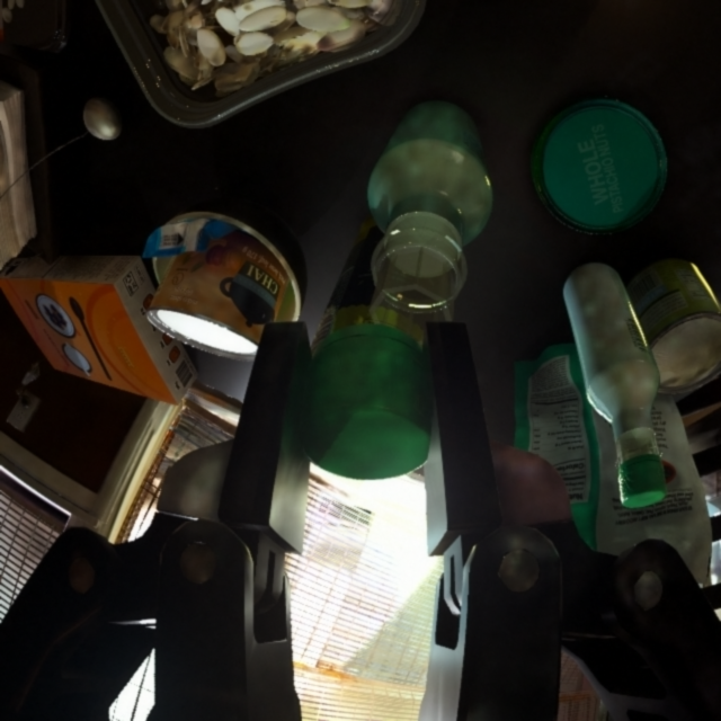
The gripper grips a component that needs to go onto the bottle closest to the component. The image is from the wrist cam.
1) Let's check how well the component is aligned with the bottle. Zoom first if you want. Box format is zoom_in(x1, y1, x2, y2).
zoom_in(240, 170, 530, 460)
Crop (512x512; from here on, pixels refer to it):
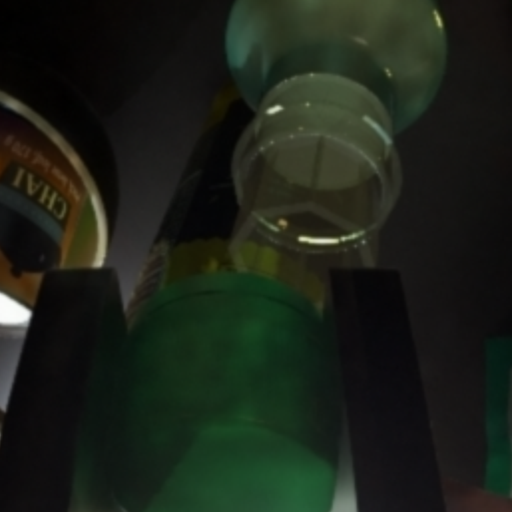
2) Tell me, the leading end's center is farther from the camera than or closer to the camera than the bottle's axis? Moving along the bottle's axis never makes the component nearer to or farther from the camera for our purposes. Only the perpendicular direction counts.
farther
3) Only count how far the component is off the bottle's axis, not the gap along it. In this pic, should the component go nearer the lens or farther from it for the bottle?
Nearer
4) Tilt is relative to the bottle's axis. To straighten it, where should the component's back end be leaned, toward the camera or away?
It should be leaned away from the camera.
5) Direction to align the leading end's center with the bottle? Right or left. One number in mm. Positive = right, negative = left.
+6
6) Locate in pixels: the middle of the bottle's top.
(302, 260)
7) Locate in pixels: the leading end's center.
(229, 353)
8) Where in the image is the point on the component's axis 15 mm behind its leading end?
(225, 456)
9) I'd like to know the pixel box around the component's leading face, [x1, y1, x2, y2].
[126, 270, 332, 420]
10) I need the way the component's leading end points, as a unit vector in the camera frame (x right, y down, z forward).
[0.05, -0.68, 0.73]
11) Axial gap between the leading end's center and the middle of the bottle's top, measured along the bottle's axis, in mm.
17 mm
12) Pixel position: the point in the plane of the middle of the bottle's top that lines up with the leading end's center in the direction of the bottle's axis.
(254, 254)
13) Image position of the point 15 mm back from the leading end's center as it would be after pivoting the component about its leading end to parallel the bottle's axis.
(201, 463)
